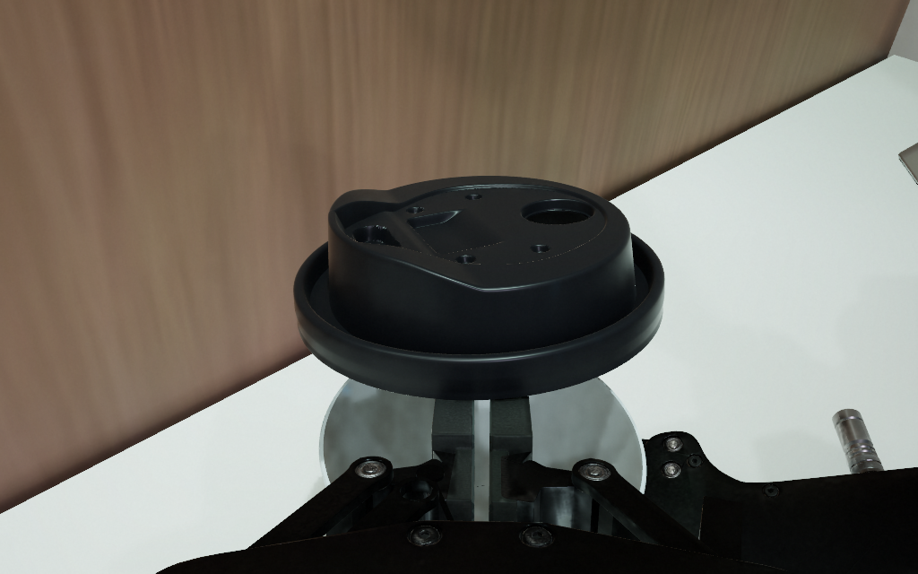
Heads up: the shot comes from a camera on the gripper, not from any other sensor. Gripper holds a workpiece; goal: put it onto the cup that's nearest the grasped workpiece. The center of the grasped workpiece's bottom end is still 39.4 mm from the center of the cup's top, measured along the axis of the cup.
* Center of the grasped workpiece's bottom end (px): (478, 298)
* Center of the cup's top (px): (483, 437)
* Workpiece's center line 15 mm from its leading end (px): (476, 242)
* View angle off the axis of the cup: 42 degrees
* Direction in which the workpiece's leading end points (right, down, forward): [0.04, 0.90, 0.44]
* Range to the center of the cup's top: 21.3 cm
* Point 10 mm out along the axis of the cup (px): (486, 411)
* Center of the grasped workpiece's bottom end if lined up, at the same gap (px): (497, 325)
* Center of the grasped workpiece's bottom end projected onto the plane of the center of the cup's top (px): (466, 408)
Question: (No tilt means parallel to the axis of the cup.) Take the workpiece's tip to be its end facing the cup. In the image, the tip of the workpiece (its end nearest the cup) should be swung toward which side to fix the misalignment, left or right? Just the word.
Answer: left
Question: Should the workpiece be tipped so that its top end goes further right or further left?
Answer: right
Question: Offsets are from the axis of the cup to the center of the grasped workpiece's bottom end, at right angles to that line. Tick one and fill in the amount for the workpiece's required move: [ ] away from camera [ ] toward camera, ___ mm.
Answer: Toward camera, 9.7 mm
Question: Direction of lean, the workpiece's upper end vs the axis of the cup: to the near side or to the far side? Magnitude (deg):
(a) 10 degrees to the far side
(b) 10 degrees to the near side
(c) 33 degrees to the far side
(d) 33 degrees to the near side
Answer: a
